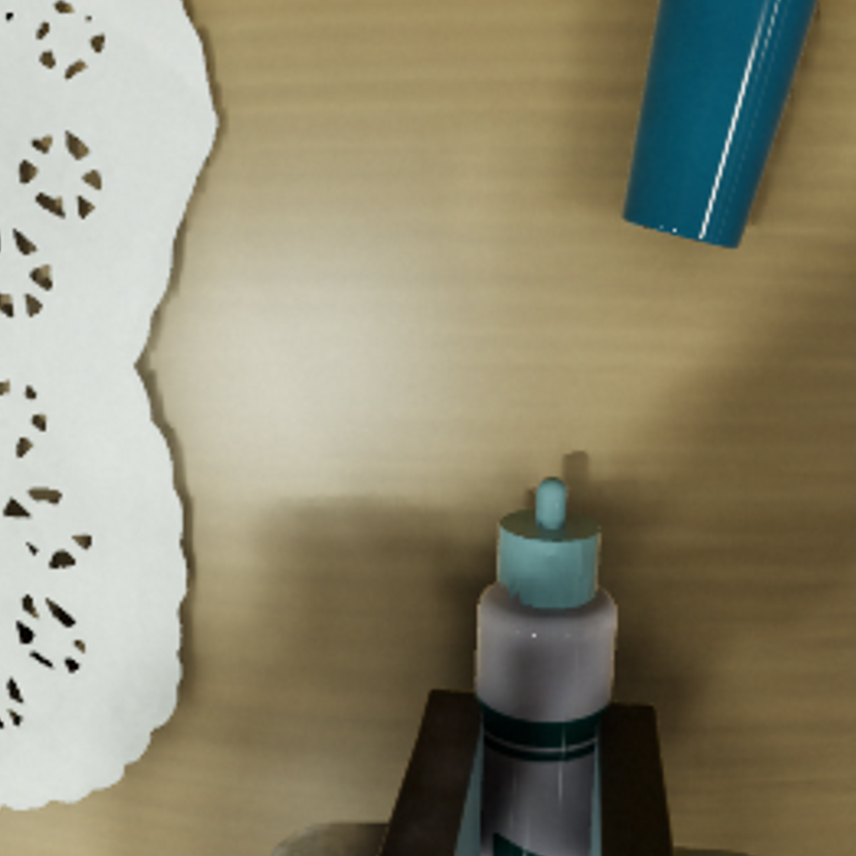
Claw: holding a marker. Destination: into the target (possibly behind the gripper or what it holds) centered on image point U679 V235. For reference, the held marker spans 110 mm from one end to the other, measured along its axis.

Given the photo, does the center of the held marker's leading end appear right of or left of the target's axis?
Left
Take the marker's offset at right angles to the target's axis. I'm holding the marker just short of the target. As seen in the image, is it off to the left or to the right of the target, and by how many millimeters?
To the left, 6.9 mm
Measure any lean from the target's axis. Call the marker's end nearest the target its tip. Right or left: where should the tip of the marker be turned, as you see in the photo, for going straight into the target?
right
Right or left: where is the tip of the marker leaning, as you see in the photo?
left
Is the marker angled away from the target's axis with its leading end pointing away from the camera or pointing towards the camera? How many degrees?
0°
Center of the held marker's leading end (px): [552, 477]
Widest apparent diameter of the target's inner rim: 108 px
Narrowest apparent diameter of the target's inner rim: 3 px
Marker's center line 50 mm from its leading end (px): [535, 833]
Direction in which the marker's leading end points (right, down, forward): [0.06, -0.99, -0.10]
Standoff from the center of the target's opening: 30.0 mm
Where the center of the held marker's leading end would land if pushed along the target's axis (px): [617, 219]
